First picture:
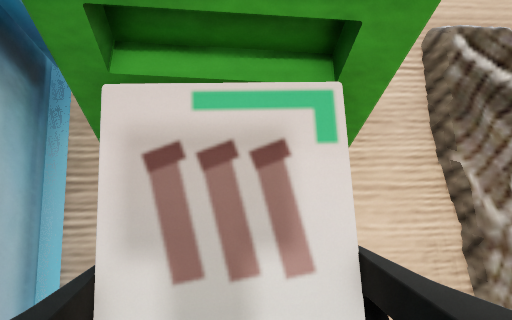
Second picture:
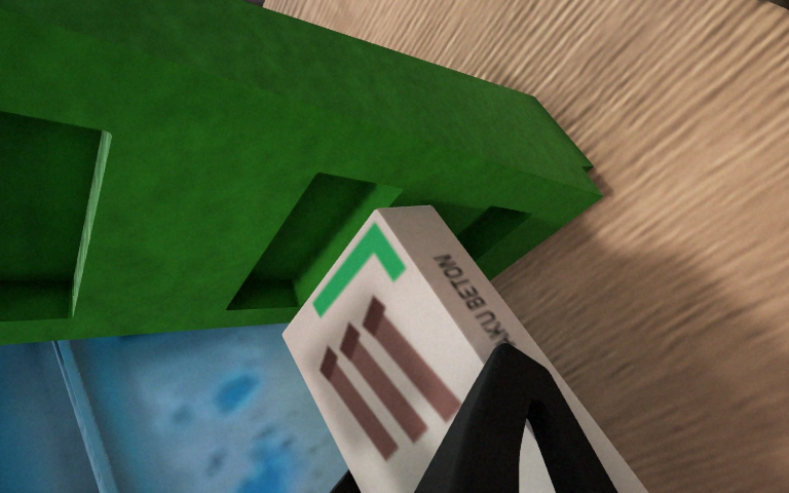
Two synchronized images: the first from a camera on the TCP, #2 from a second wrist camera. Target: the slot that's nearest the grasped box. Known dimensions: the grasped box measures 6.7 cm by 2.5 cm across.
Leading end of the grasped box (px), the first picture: [224, 98]
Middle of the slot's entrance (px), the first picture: [224, 49]
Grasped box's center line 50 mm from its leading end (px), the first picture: [229, 266]
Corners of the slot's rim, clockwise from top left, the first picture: [81, 2], [363, 21], [335, 85], [108, 73]
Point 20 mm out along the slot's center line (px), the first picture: [222, 110]
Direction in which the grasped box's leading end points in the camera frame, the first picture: [-0.05, -0.97, 0.23]
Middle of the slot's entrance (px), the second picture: [306, 255]
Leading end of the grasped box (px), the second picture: [350, 273]
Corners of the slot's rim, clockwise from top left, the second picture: [317, 171], [404, 188], [300, 306], [224, 310]
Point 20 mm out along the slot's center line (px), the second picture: [323, 311]
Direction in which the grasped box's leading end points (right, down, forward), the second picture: [-0.52, -0.77, 0.36]
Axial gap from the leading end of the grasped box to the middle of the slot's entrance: 7.0 mm
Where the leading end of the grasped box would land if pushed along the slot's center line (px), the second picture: [344, 256]
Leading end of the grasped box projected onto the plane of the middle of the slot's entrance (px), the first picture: [225, 79]
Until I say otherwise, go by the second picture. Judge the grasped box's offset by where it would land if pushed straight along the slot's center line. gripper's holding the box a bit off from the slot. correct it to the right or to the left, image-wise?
to the left
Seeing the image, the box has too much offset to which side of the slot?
The right
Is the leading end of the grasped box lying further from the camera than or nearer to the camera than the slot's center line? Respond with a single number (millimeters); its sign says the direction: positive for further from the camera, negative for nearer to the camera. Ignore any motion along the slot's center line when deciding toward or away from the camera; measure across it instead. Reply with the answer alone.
8.4
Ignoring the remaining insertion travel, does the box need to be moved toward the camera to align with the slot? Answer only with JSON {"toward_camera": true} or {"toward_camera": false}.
{"toward_camera": true}
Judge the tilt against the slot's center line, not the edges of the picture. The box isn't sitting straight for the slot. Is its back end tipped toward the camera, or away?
Away
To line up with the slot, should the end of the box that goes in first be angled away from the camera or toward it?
away
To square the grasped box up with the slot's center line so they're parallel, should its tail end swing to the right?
No
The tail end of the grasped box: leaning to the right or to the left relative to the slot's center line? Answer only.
Right
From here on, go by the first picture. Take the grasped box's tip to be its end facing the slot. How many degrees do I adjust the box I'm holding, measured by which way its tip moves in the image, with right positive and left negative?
4°
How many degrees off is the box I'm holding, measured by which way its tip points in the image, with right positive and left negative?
-4°
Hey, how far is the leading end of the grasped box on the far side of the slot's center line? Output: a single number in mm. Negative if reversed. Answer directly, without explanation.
14.3
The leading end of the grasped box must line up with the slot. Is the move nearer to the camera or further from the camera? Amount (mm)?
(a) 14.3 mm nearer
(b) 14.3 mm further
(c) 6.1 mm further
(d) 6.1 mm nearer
a
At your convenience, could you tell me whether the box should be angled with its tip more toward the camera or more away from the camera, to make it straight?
Away
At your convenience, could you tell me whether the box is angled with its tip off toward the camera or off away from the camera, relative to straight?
Toward
